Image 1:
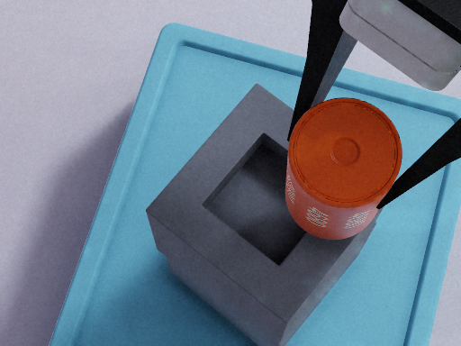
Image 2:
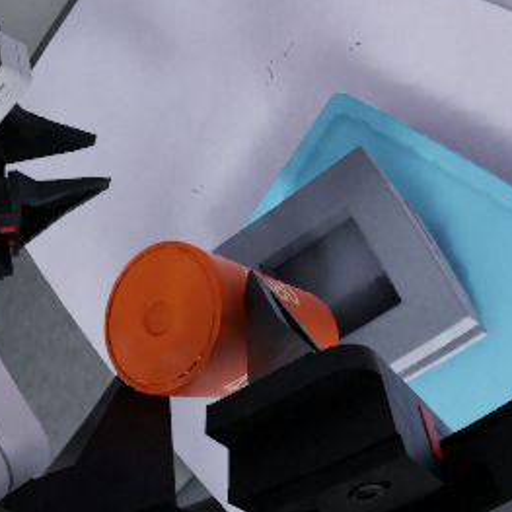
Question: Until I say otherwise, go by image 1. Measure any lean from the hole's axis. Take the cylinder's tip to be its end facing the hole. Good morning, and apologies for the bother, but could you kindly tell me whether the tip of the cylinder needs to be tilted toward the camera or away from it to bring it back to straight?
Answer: Toward

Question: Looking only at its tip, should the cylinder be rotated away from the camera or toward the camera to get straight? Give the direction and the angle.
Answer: Toward the camera, 5.5°

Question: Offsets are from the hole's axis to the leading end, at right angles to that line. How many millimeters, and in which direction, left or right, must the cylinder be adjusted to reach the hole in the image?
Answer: 28.8 mm, left

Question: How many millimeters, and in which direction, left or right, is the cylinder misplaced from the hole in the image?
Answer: 28.8 mm, right
